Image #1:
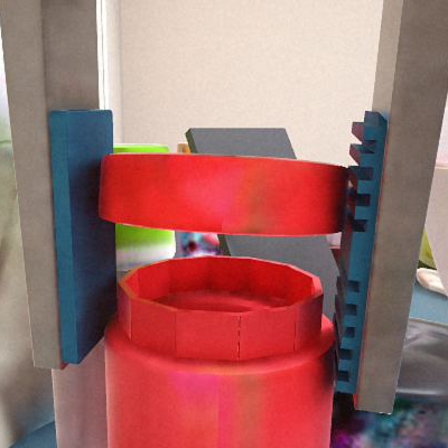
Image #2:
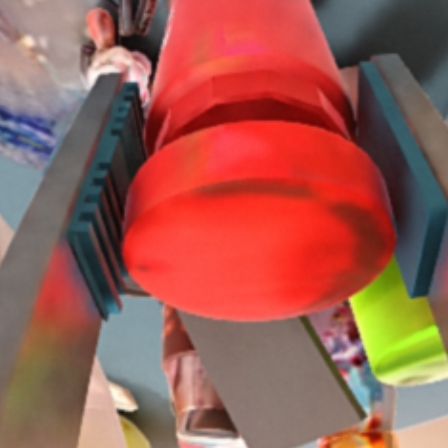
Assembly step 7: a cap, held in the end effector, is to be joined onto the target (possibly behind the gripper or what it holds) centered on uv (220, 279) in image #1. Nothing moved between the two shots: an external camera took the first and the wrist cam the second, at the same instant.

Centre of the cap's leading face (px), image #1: [220, 223]
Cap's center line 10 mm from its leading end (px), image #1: [223, 172]
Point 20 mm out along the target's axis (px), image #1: [222, 181]
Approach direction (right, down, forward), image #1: [-0.01, 0.98, 0.21]
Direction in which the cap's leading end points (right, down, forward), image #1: [-0.05, 0.99, 0.11]
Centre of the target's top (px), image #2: [254, 175]
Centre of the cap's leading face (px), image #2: [257, 212]
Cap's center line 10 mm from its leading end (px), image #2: [260, 257]
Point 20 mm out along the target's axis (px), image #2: [261, 250]
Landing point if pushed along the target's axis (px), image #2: [253, 169]
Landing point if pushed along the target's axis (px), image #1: [219, 282]
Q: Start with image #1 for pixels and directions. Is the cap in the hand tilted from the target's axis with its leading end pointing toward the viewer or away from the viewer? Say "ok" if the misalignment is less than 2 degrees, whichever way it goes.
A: Toward
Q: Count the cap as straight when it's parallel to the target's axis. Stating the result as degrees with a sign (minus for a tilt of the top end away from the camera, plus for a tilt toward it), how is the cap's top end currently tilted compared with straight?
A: -6°
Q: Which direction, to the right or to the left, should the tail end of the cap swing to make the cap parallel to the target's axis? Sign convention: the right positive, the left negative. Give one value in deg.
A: -2
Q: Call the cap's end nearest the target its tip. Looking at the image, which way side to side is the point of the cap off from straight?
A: Left
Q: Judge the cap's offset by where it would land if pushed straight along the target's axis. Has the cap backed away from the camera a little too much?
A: No
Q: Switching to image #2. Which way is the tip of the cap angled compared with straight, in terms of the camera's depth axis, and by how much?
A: Toward the camera, 6°
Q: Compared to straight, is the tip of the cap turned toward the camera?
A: Yes
